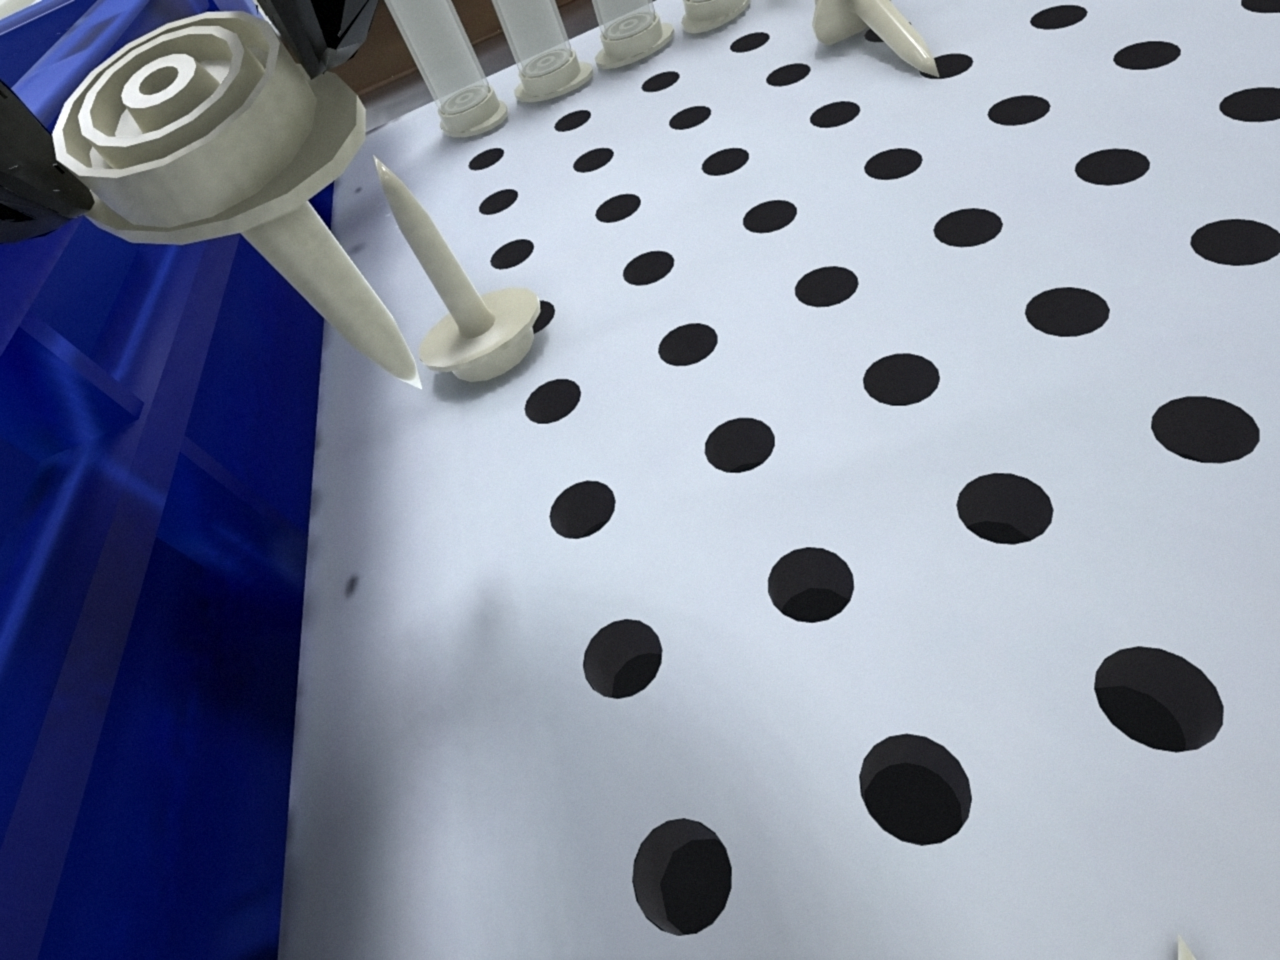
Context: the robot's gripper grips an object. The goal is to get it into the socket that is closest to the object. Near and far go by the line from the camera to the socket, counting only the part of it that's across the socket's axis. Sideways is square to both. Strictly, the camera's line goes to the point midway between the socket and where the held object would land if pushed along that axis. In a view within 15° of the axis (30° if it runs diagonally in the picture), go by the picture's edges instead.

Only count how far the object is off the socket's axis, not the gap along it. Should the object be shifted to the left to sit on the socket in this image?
No
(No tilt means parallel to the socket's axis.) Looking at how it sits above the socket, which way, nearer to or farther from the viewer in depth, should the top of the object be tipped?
Away from the viewer
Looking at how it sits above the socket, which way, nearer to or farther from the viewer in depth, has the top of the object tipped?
Toward the viewer
